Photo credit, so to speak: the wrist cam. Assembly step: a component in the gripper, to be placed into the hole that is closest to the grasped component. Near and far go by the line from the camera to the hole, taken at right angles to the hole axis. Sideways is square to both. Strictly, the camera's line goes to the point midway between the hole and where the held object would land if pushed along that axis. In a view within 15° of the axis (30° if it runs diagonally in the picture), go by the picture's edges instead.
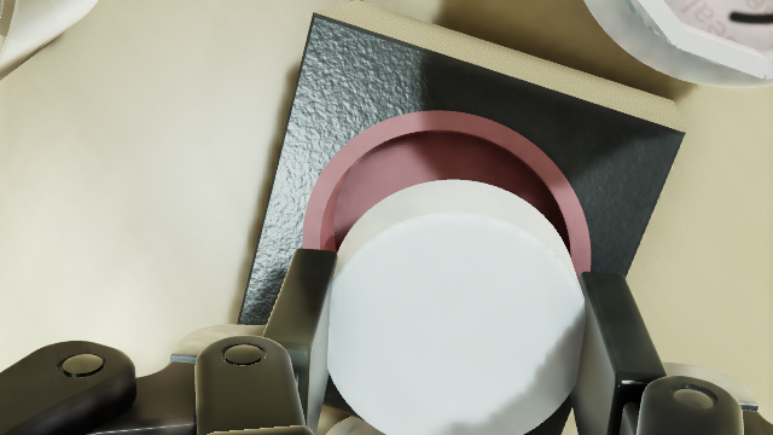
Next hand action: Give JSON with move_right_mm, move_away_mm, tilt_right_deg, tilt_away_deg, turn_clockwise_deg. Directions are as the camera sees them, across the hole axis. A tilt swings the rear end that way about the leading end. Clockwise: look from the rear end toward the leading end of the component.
{"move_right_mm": -5.0, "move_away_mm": 0.1, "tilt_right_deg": -11, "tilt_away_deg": 2, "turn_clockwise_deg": 0}
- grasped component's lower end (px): (451, 295)
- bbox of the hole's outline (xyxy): [319, 130, 570, 369]
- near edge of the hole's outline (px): (493, 142)
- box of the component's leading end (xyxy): [330, 179, 575, 401]
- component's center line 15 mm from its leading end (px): (453, 334)
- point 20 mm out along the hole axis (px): (422, 292)
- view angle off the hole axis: 22°
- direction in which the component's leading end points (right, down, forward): [0.05, -0.35, 0.94]
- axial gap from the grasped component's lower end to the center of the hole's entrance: 16 mm
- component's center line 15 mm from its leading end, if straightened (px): (437, 329)
